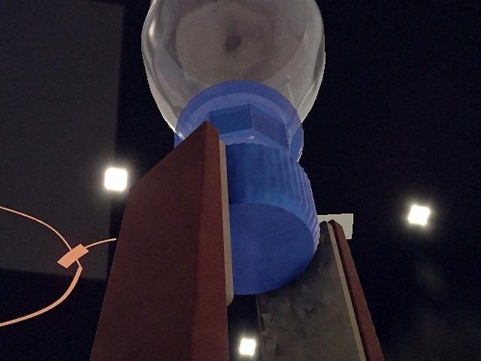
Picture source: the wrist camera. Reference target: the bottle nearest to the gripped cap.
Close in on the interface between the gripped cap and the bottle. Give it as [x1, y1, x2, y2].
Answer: [130, 80, 350, 300]
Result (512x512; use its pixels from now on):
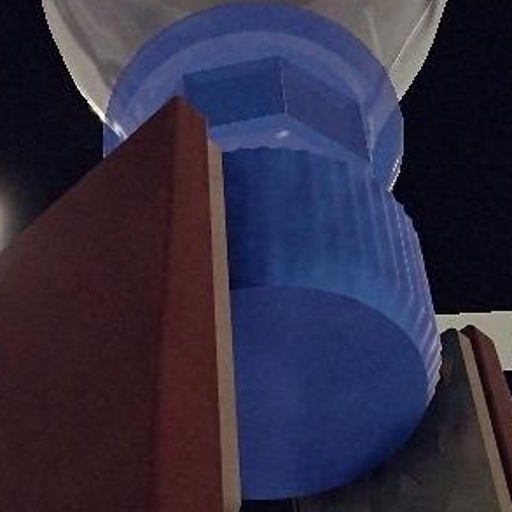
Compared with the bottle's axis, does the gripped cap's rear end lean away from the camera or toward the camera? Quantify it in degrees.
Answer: 8° away
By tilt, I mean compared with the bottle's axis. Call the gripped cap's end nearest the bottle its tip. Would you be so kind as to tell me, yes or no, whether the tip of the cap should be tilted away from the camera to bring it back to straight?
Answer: Yes
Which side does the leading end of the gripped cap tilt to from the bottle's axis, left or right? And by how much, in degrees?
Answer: 1° left
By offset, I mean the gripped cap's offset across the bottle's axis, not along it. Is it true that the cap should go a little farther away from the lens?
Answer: No
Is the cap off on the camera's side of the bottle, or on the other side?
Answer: the other side
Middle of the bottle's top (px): [258, 228]
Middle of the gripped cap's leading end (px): [261, 274]
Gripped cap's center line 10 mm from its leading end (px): [266, 350]
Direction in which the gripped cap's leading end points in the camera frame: [-0.05, -0.65, 0.76]
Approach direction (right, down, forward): [-0.03, -0.54, 0.84]
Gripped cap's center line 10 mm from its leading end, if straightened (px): [264, 338]
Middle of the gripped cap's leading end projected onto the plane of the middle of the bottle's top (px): [259, 253]
